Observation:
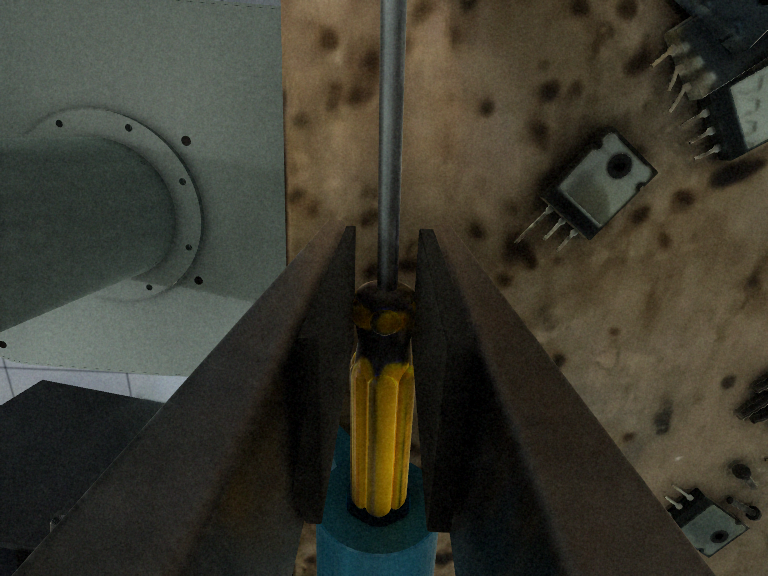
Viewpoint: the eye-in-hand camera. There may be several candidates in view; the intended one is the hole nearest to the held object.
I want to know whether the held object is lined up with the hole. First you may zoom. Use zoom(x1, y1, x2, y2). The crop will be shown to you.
zoom(230, 246, 560, 576)
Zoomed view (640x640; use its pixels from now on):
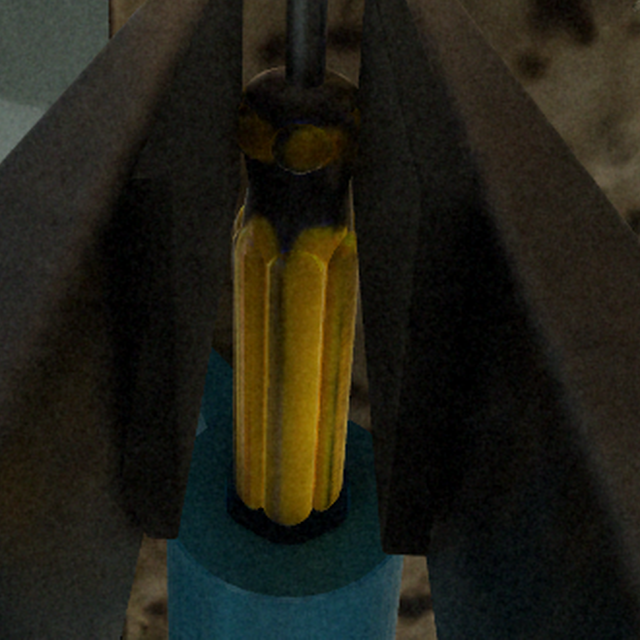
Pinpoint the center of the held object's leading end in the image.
(288, 481)
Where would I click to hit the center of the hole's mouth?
(287, 487)
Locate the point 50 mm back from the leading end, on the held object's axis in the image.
(296, 211)
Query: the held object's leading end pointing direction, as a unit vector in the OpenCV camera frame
[-0.03, 0.90, 0.43]
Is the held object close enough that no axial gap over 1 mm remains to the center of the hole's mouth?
Yes
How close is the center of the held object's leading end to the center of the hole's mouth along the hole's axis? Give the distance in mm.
0.9 mm
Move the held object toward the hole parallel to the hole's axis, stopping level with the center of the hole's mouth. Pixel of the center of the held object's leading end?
(287, 486)
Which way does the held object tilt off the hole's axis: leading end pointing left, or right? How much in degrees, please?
Right, 1 degree
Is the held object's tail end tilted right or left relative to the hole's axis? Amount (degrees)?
Left, 1 degree
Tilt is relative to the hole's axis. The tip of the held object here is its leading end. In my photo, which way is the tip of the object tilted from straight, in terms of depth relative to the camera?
Away from the camera
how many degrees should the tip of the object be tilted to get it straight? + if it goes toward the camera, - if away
+7°
